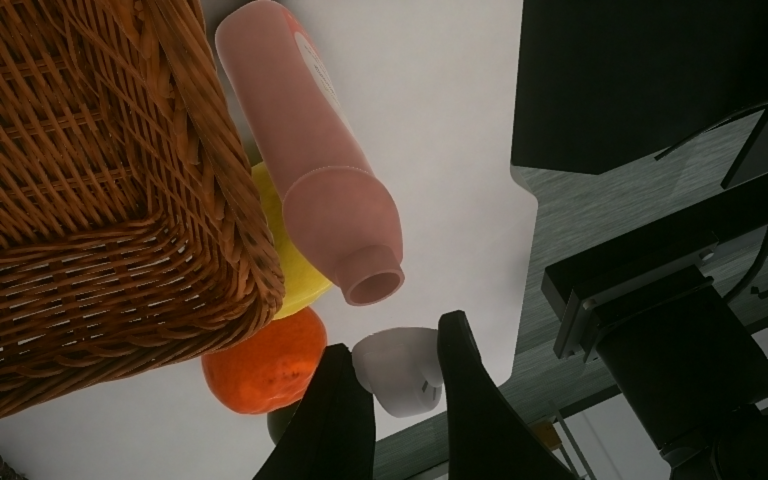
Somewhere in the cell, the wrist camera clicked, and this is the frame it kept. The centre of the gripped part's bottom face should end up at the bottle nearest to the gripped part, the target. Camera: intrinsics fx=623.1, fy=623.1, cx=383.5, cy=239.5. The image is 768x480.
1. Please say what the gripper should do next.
Swing the gripped part's back end 16° right, pivoting on its leading end. Shift the gripped part 1.7 mm closer to the camera. Then guide it straight on.

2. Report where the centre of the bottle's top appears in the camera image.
x=375, y=288

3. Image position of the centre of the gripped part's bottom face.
x=401, y=345

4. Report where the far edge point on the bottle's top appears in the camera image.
x=381, y=301

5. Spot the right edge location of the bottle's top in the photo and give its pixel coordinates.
x=405, y=275

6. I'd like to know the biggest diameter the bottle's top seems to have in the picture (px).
65

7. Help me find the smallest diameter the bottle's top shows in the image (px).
29

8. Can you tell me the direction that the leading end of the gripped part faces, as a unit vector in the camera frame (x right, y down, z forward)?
[-0.10, -0.85, 0.52]

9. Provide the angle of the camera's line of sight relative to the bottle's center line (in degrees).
63

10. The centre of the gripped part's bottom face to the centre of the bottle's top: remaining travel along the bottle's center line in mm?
18.9 mm

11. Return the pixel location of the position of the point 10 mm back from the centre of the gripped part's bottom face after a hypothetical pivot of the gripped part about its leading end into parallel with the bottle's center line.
x=415, y=377

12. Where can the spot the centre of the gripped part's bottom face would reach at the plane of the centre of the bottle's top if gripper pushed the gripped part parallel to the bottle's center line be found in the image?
x=377, y=290
